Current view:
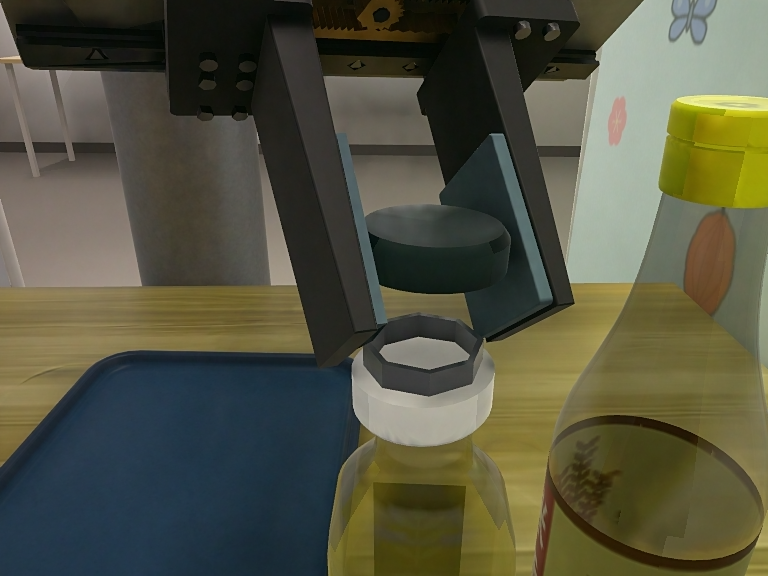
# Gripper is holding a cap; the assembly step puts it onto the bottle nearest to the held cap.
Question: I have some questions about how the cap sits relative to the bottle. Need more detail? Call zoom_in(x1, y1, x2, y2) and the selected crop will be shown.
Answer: zoom_in(290, 180, 550, 440)
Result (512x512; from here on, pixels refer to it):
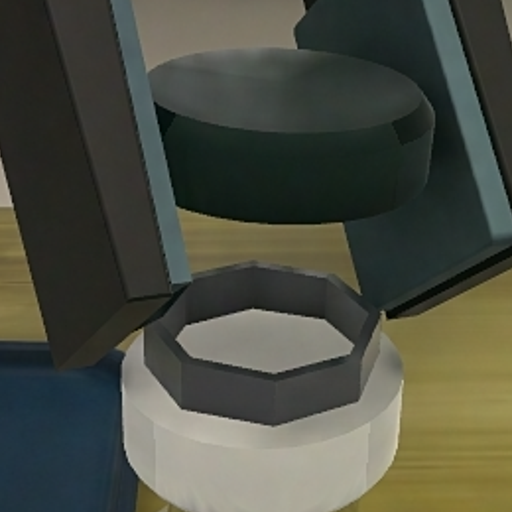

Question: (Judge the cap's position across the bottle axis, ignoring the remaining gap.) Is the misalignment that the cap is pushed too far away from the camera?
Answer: No

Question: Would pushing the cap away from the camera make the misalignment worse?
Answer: No

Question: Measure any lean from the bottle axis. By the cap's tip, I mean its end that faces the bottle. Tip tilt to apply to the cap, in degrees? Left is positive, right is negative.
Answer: -3°

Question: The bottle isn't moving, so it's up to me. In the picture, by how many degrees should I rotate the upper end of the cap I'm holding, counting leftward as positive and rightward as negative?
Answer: 3°

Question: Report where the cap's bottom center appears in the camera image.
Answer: (274, 167)

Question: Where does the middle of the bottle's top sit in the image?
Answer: (262, 315)

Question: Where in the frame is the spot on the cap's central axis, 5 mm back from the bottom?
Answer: (278, 122)

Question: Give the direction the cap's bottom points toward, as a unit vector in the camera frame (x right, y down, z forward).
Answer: [-0.06, 0.91, 0.41]

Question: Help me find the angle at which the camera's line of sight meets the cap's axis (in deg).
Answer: 68 degrees

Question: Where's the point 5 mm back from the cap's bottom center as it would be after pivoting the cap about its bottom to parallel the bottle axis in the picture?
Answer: (276, 122)

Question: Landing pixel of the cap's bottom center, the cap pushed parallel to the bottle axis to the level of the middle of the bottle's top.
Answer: (269, 323)
